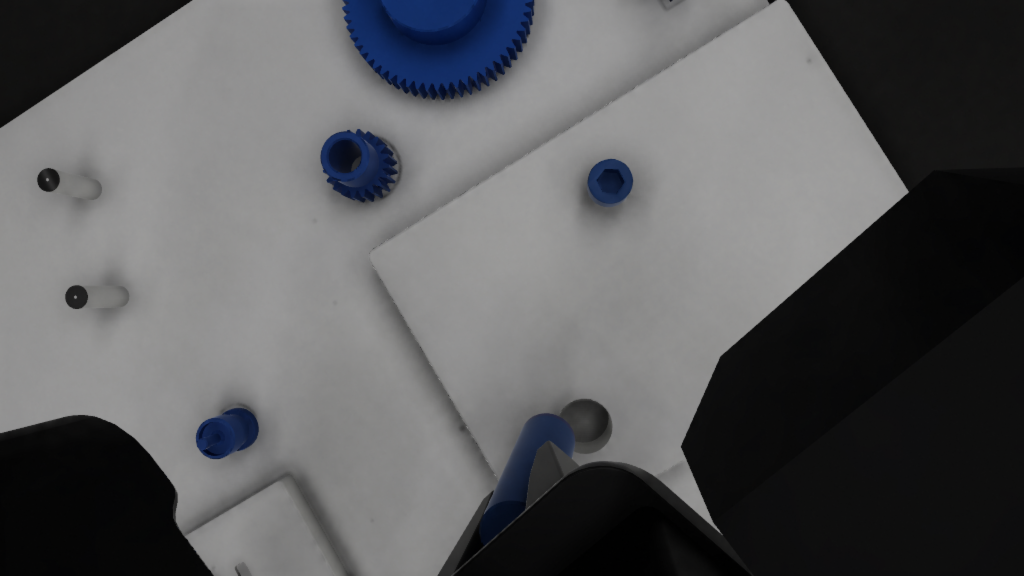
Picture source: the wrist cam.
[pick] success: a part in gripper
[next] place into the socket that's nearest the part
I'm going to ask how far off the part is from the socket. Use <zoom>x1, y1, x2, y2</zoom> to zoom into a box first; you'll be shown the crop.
<zoom>450, 350, 660, 560</zoom>
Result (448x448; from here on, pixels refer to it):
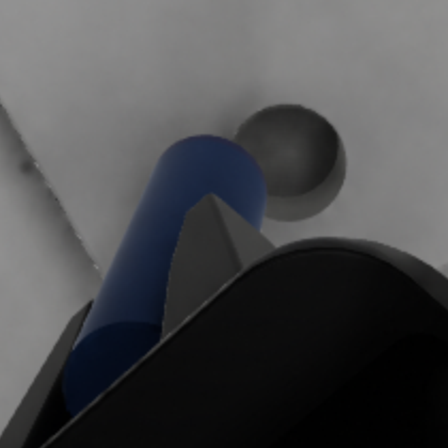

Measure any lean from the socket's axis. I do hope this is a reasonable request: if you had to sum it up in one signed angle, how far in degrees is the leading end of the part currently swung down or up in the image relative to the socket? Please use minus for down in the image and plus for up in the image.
+10°

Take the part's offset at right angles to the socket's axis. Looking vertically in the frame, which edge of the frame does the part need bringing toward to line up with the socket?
The top edge

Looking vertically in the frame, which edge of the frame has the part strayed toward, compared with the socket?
The bottom edge
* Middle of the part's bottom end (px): x=209, y=189
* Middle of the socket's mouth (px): x=287, y=162
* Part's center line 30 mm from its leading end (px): x=171, y=298
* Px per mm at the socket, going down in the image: 6.9
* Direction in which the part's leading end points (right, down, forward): [0.20, -0.17, 0.96]
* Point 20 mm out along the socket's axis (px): x=292, y=197
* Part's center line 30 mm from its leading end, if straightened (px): x=202, y=253
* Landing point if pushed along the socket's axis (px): x=210, y=170
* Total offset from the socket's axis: 11.1 mm
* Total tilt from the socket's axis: 13 degrees
